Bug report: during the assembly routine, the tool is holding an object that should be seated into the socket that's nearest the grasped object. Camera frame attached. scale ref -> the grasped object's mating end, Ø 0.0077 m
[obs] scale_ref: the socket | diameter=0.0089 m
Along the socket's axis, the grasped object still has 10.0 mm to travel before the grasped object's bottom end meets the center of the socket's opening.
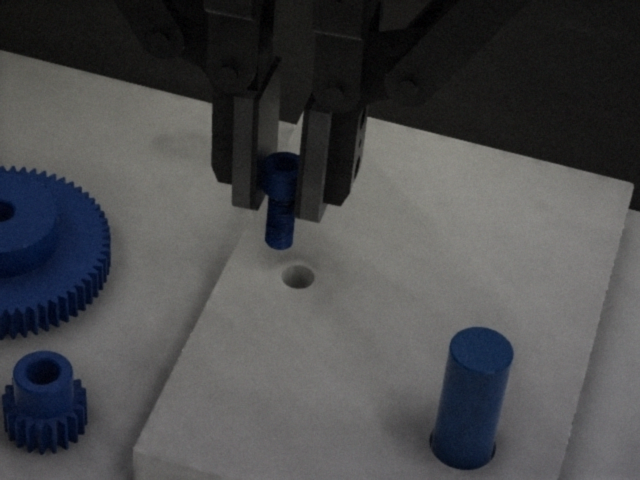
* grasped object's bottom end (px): (278,241)
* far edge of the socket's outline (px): (298,265)
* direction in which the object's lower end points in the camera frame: [-0.09, 0.78, 0.63]
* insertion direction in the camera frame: [-0.07, 0.72, 0.69]
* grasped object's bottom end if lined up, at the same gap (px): (300,250)
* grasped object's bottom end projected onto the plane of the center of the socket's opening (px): (276,267)
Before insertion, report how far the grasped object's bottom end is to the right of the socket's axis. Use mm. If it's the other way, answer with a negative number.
-6.2
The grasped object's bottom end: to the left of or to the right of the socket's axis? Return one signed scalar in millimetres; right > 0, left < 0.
-6.2
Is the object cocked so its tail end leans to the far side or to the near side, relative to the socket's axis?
far side
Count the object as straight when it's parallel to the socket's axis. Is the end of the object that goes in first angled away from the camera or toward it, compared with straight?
toward
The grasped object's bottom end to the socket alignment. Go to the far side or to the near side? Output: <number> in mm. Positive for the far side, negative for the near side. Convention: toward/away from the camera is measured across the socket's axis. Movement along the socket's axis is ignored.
-3.0
